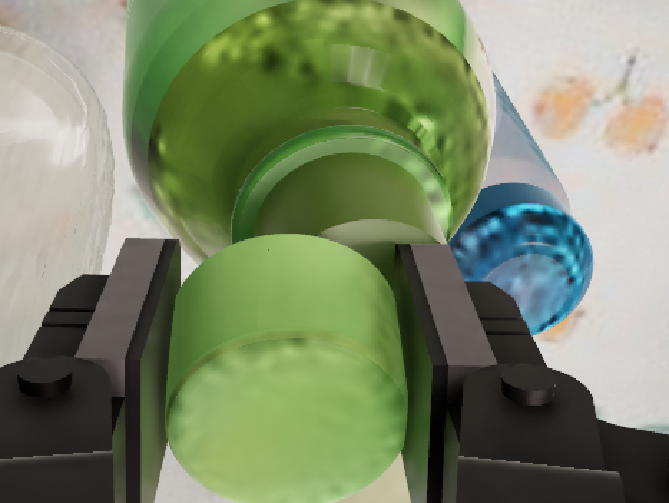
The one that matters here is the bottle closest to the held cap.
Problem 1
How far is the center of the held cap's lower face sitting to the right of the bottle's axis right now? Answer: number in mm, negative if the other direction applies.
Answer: -10.6

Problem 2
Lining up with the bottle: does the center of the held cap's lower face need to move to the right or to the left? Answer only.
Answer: right

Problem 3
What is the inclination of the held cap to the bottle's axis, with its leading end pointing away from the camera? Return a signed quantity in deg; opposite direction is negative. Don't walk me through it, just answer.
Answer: -4

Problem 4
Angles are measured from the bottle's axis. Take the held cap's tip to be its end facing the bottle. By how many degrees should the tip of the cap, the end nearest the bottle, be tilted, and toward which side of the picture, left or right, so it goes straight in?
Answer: 6° to the left

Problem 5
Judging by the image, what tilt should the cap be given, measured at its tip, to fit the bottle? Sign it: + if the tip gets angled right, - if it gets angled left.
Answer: -6°
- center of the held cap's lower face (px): [284, 322]
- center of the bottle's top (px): [364, 304]
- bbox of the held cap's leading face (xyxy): [170, 232, 397, 404]
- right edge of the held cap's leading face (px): [396, 303]
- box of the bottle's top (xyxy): [265, 219, 461, 383]
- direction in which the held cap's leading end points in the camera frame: [-0.04, -0.48, 0.88]
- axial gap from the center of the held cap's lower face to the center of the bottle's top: 1.8 mm
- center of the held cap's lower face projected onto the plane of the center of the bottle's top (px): [283, 314]
